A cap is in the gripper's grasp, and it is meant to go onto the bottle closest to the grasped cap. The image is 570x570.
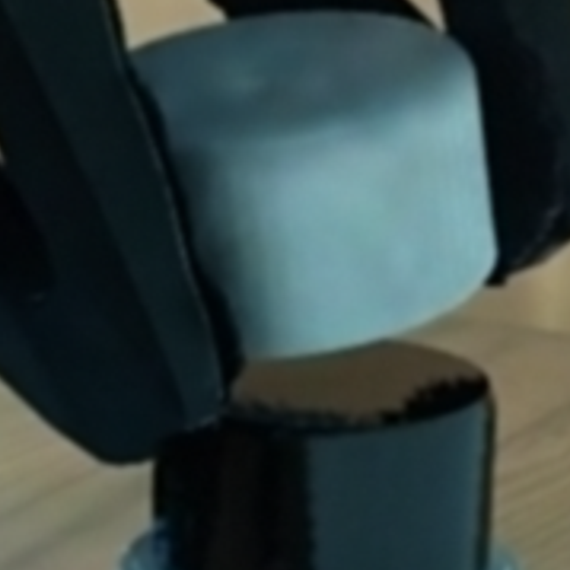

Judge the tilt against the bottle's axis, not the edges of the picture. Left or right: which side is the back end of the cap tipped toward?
Left
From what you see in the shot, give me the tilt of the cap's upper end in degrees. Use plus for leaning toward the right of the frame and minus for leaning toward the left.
-8°
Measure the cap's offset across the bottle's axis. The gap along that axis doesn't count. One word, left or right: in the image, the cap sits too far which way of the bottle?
left
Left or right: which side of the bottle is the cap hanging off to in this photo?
left
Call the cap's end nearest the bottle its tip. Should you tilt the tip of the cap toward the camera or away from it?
toward
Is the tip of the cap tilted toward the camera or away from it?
away
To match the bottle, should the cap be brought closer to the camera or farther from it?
Closer
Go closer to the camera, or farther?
Closer.
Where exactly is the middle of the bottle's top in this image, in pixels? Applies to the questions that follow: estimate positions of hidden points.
(325, 377)
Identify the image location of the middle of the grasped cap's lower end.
(288, 276)
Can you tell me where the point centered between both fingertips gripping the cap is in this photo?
(378, 353)
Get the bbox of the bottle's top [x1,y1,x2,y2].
[153, 331, 497, 428]
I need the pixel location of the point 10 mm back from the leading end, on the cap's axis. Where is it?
(272, 147)
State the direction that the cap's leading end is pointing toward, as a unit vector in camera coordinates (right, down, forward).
[0.13, 0.88, 0.45]
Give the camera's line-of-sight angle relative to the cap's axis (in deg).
68°
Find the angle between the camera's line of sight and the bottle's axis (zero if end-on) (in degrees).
74°
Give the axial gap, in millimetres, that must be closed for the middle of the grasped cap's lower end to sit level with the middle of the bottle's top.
6.4 mm
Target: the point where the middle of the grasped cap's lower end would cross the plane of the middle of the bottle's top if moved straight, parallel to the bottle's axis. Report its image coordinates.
(286, 360)
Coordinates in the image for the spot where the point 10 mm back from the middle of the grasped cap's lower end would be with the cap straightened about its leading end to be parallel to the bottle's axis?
(291, 141)
